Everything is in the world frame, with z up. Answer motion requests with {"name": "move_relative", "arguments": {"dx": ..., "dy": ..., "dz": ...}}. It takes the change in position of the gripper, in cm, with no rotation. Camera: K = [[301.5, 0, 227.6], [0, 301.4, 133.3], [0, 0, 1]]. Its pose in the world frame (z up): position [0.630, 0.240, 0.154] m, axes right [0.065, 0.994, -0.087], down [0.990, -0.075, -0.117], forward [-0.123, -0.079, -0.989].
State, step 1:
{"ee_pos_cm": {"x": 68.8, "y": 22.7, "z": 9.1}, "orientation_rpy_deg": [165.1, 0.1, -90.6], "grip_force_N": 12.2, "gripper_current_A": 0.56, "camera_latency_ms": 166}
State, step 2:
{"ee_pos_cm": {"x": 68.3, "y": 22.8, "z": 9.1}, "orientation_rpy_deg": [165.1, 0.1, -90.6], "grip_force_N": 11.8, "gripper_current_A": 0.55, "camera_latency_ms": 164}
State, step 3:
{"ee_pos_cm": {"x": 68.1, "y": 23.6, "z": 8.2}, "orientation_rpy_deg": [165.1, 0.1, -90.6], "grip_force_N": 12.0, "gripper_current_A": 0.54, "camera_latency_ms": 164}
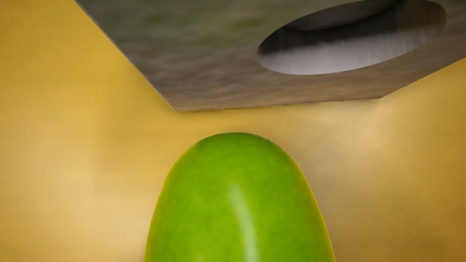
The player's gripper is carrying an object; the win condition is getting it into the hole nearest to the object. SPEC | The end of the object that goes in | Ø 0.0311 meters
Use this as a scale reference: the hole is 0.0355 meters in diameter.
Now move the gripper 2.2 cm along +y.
{"name": "move_relative", "arguments": {"dx": 0.0, "dy": 2.2, "dz": 0.0}}

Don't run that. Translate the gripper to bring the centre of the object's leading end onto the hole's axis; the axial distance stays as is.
{"name": "move_relative", "arguments": {"dx": 0.0, "dy": 2.4, "dz": 0.4}}

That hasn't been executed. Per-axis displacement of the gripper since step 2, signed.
{"x": -0.2, "y": 0.8, "z": -0.9}
